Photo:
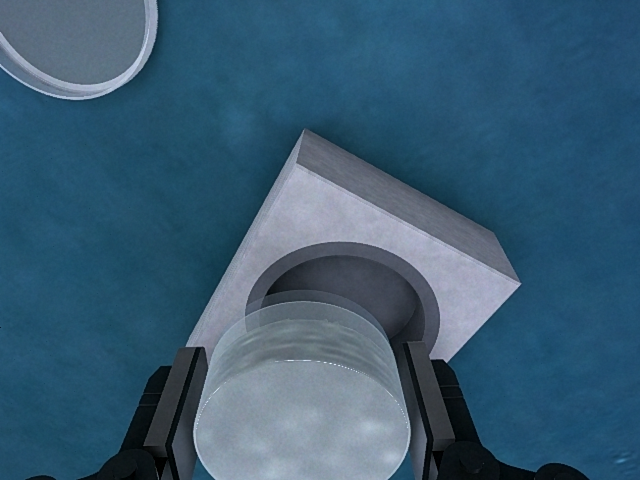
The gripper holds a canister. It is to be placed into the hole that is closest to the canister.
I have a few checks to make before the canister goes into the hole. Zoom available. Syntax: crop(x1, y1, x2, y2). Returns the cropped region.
crop(190, 120, 550, 480)
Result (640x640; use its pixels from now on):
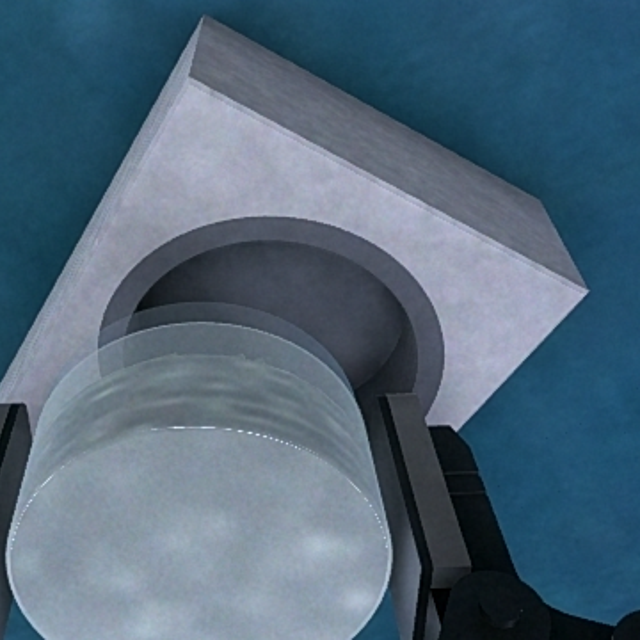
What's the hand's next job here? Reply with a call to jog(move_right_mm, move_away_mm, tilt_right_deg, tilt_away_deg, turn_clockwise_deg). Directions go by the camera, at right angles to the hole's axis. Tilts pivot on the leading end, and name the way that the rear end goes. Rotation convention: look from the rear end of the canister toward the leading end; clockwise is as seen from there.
jog(11.8, -0.9, -4, 2, 0)
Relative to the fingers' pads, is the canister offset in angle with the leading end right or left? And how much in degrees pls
0 deg
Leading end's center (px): [202, 433]
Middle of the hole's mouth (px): [269, 365]
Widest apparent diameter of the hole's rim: 294 px
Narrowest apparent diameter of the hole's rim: 230 px
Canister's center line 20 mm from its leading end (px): [200, 519]
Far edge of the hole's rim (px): [260, 471]
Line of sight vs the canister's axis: 41 deg
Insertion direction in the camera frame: [0.05, -0.49, 0.87]
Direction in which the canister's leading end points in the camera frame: [-0.02, -0.46, 0.89]
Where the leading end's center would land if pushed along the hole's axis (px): [209, 365]
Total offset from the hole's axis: 11.8 mm
